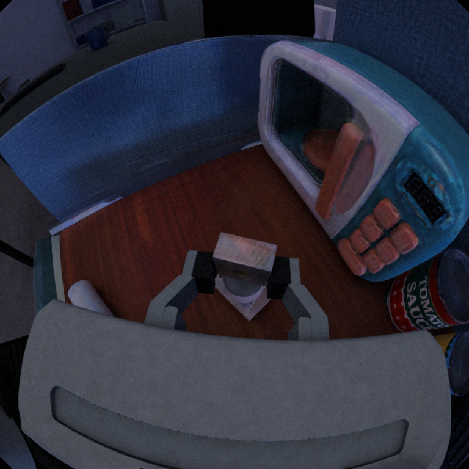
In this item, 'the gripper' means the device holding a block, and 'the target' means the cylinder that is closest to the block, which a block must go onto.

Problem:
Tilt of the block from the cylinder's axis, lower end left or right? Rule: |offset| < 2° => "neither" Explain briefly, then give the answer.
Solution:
Lower end at x=244, y=269
20 mm back along its center line: x=244, y=257
If it were straight, that would be at x=244, y=259
The difference has a component of 0.5 px right
At about 1.93 px/mm, that's 0.5 / 1.93 = 0.3 mm
Its top leans asin(0.3 / 20) = 1° that way, so its lower end points left
Final answer: neither
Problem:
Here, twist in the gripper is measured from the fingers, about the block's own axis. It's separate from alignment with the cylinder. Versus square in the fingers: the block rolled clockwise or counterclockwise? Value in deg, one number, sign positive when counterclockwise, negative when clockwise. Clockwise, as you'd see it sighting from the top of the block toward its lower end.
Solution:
-10
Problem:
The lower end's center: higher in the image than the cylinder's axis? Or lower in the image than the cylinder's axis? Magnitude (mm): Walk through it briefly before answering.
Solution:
Lower end at x=244, y=269, cylinder at x=243, y=275
Gap along the axis ≈ 16.7 mm
Pushed straight on, it lands at x=243, y=276
Its miss has a component of 0.7 px down in the image
Scale that way ≈ 1.43 px/mm
Offset = 0.7 / 1.43 = 0.5 mm
Final answer: 0.5 mm lower
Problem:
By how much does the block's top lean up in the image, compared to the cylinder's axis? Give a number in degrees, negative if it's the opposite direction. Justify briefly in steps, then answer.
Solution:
Lower end at x=244, y=269
20 mm back along its center line: x=244, y=257
If it were straight, that would be at x=244, y=259
The difference has a component of 1.5 px up in the image
At about 1.82 px/mm, that's 1.5 / 1.82 = 0.8 mm
Its top leans asin(0.8 / 20) = 2° that way, so its lower end points down in the image
Final answer: 2
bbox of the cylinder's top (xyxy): [222, 255, 265, 297]
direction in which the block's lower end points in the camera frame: [0.02, 0.46, 0.89]
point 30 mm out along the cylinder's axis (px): x=244, y=262
